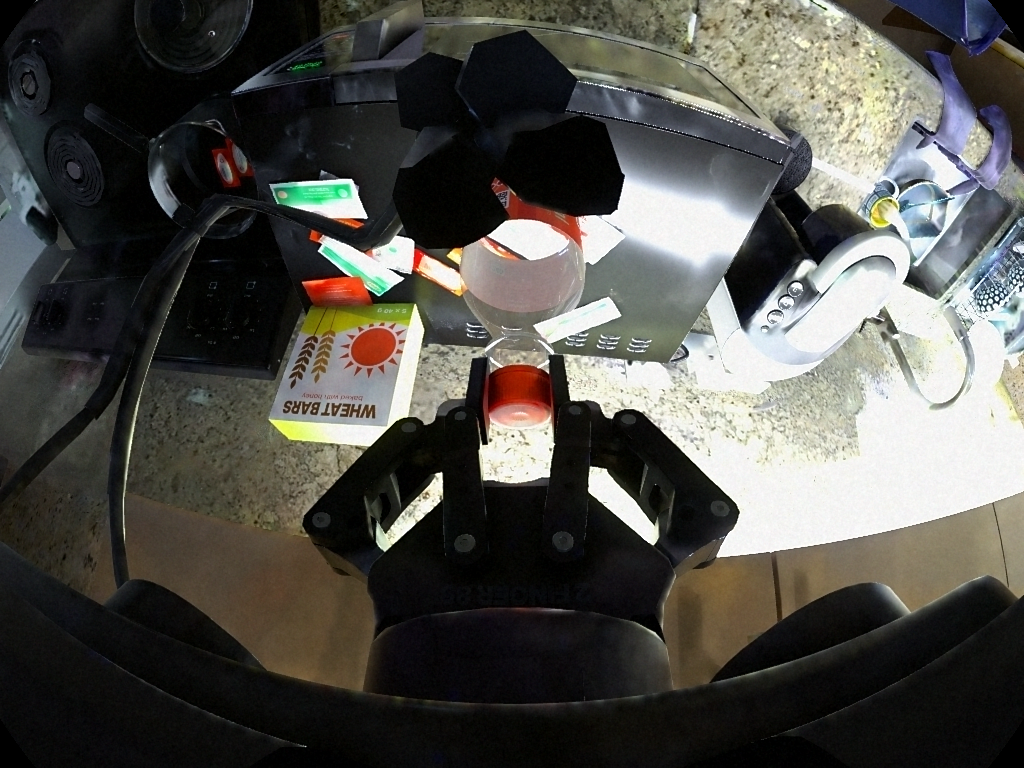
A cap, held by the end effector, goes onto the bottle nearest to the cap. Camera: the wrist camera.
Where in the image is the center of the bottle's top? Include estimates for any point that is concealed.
(519, 355)
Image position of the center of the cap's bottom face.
(519, 382)
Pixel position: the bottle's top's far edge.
(519, 374)
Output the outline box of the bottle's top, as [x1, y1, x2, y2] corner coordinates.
[485, 334, 554, 374]
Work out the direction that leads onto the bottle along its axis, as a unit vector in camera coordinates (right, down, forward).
[0.03, -0.85, 0.53]
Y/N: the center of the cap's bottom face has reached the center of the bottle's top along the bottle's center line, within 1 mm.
no
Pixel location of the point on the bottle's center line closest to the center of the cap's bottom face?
(518, 386)
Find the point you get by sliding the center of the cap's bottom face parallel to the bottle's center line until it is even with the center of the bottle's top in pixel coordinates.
(520, 352)
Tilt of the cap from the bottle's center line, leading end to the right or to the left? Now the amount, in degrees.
left, 1 degree
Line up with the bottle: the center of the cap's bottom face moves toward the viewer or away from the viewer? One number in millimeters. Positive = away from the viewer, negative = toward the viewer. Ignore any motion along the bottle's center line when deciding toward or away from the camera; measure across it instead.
3
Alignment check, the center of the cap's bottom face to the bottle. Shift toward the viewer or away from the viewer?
away
